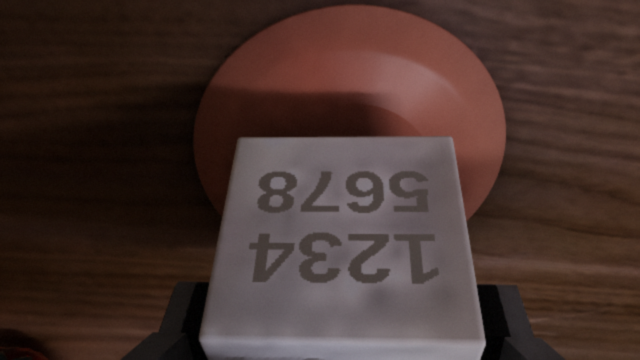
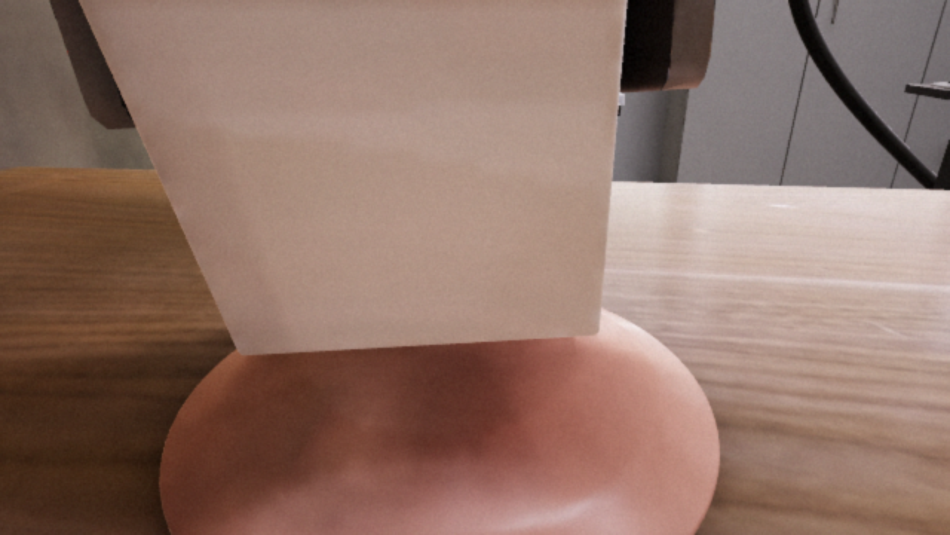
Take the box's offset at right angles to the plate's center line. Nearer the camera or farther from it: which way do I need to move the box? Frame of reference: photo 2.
Nearer the camera.
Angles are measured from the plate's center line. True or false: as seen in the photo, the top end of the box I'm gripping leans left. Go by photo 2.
True
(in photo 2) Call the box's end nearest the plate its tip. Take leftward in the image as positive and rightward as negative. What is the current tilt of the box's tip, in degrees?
-4°
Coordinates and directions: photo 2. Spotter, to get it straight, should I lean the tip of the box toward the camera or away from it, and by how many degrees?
Toward the camera, 12°
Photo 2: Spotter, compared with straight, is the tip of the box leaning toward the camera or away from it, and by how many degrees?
Away from the camera, 12°
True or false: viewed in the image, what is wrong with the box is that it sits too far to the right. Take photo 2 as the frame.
False
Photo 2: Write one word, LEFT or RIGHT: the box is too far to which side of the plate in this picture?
LEFT
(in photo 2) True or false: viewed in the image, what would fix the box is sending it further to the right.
True
